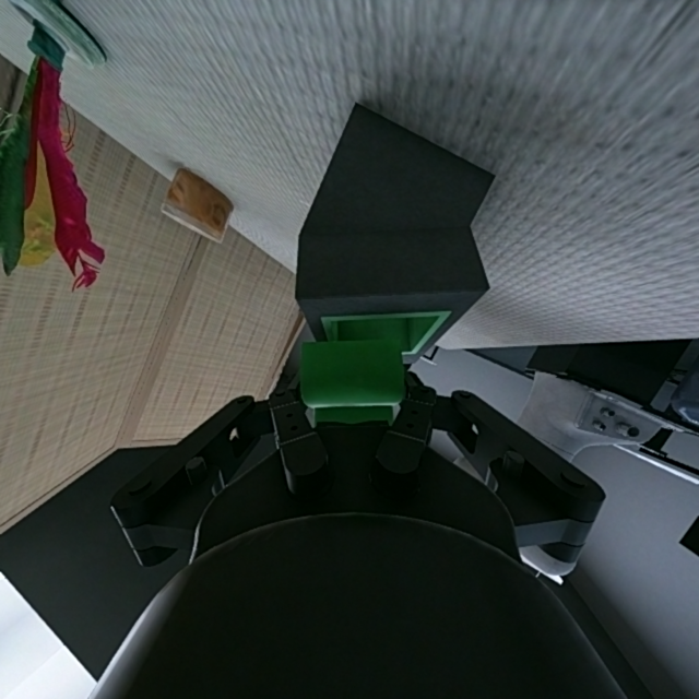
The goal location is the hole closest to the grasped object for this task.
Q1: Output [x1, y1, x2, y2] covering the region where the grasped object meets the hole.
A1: [190, 160, 520, 490]
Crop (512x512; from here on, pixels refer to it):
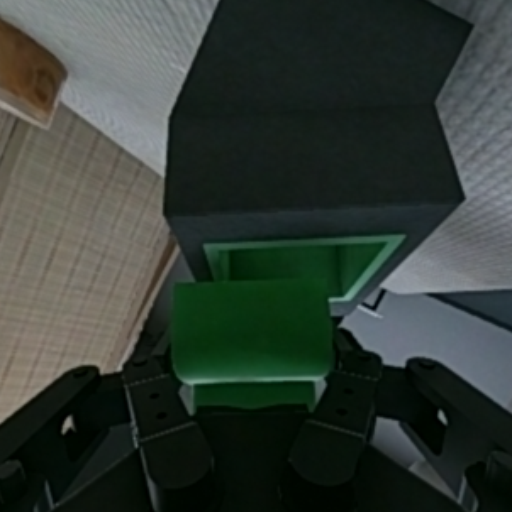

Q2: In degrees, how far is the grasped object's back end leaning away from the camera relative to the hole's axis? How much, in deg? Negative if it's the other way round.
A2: -1

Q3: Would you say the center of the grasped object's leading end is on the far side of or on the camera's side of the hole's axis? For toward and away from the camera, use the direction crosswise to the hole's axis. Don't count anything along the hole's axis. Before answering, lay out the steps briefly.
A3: Leading end at (250,304), hole at (293,278)
Gap along the axis ≈ 8.2 mm
Pushed straight in, it lands at (250,289)
Its miss has a component of 7.7 px away from the camera
Scale that way ≈ 0.74 px/mm
Offset = 7.7 / 0.74 = 10.4 mm
Answer: Far side

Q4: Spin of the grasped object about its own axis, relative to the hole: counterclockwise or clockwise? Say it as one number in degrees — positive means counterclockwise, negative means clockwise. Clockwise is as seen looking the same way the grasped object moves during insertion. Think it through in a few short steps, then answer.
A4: Across its leading end, its midline runs from (188,306) to (314,302)
Matched to the hole, that would run from (187,306) to (314,303)
So it's rolled about 0°
Answer: 0

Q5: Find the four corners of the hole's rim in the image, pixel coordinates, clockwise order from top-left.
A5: (216,249), (388,241), (344,298), (229,303)

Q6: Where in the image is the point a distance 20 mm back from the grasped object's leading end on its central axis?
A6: (251,344)

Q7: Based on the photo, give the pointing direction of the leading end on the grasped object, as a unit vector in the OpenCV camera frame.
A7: [-0.02, -0.94, 0.35]

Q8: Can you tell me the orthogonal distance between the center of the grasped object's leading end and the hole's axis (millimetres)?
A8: 23.6 mm
